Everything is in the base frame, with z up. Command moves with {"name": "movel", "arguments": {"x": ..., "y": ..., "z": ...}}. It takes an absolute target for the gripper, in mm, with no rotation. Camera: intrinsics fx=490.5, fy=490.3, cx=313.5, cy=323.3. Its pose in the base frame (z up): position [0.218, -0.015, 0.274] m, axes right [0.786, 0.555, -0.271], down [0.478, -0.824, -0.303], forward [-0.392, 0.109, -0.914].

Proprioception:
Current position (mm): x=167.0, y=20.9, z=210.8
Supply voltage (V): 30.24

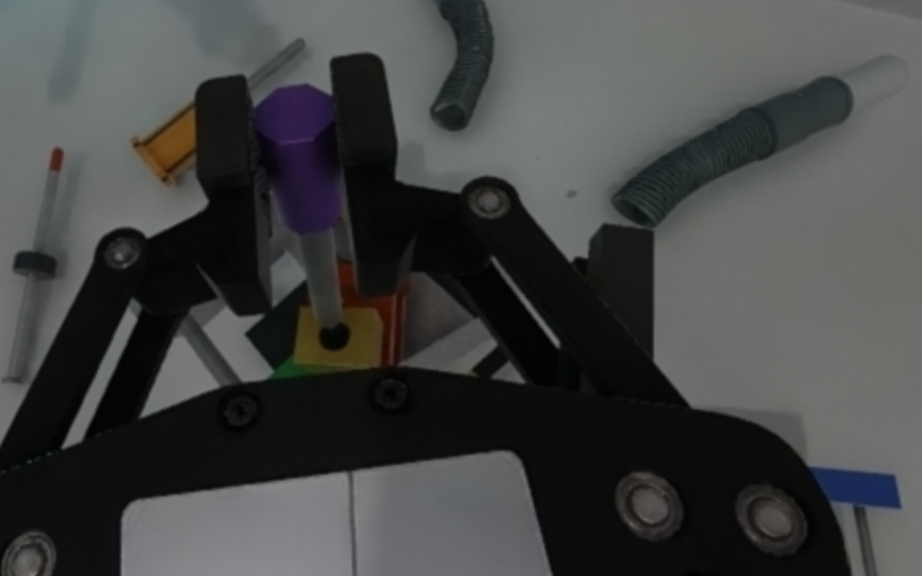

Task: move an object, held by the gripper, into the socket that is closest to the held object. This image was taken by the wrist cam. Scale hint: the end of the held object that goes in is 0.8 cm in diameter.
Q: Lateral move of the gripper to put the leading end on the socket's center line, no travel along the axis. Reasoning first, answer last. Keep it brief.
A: Now at x=167.0, y=20.9, z=210.8
Move by x=2.4, y=-2.6, z=0.0
x: 167.0 + 2.4 = 169.4
y: 20.9 - 2.6 = 18.3
z: 210.8 + 0.0 = 210.8
Answer: {"name": "movel", "arguments": {"x": 169.4, "y": 18.3, "z": 210.8}}
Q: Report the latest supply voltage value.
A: 30.24 V
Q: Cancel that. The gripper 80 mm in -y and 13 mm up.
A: {"name": "movel", "arguments": {"x": 167.0, "y": -59.1, "z": 223.8}}
